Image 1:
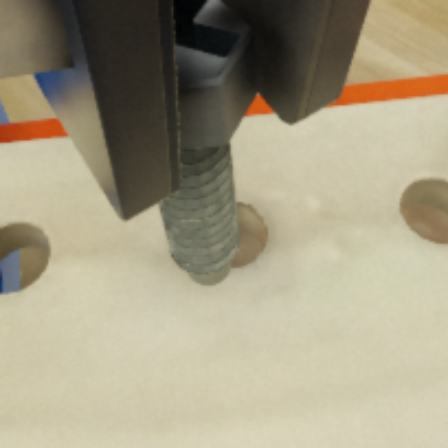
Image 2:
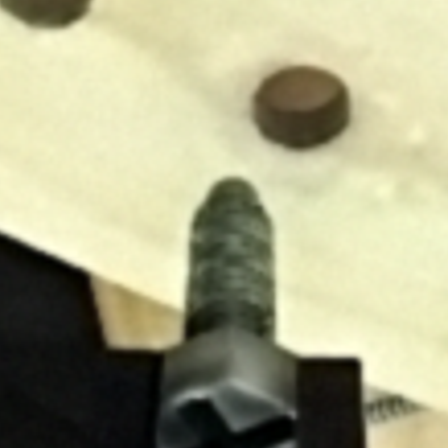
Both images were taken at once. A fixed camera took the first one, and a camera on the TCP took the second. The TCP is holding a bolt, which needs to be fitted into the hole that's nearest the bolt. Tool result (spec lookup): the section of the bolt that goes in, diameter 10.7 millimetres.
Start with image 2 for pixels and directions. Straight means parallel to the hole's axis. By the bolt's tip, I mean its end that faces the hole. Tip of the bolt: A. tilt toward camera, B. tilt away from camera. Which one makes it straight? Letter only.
A
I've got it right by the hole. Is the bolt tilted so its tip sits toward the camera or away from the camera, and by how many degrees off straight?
Tip away from the camera, 5°
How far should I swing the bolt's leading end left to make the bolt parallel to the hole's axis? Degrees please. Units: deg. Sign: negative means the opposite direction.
0
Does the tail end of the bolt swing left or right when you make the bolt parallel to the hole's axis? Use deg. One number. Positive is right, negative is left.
0
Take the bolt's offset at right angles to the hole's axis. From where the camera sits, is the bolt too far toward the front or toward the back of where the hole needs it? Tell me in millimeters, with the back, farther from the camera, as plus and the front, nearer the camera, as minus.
+7.3 mm
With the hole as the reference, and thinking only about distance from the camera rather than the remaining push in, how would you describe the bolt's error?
Further from the camera than the target
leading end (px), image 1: [208, 266]
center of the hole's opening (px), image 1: [228, 231]
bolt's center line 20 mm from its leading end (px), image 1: [196, 196]
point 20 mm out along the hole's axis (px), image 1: [227, 173]
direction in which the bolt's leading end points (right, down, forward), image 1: [0.10, 0.70, 0.71]
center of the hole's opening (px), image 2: [301, 109]
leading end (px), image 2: [232, 197]
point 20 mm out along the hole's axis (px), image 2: [307, 192]
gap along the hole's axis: 10.8 mm
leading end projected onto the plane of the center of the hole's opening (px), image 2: [233, 153]
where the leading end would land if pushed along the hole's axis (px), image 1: [210, 293]
